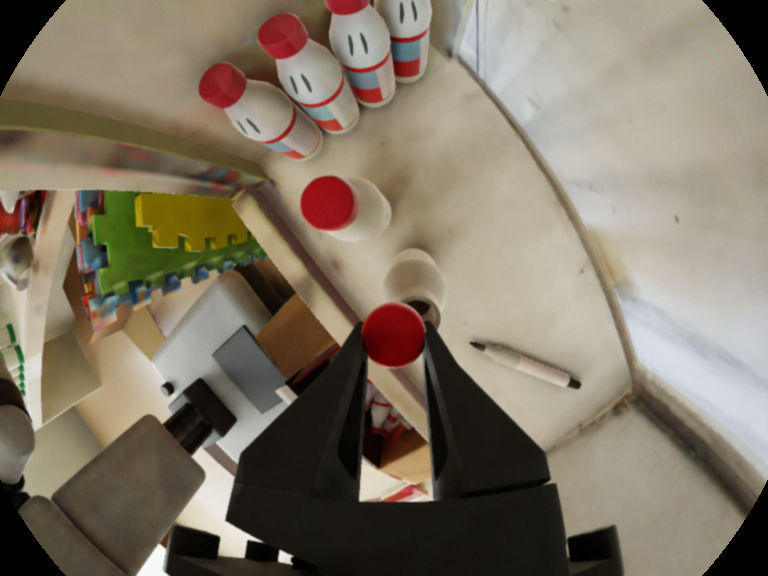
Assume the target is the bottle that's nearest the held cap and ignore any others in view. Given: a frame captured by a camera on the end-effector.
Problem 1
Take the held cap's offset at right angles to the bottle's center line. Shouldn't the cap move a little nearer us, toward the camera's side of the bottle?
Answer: Yes
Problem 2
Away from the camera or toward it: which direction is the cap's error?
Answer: Away from the camera.
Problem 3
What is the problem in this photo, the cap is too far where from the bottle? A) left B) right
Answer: A
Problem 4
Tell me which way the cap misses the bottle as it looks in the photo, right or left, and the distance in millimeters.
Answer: Left, 9.5 millimeters
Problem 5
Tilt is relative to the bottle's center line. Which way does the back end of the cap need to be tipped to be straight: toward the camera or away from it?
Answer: The back end needs to be tipped away from the camera.
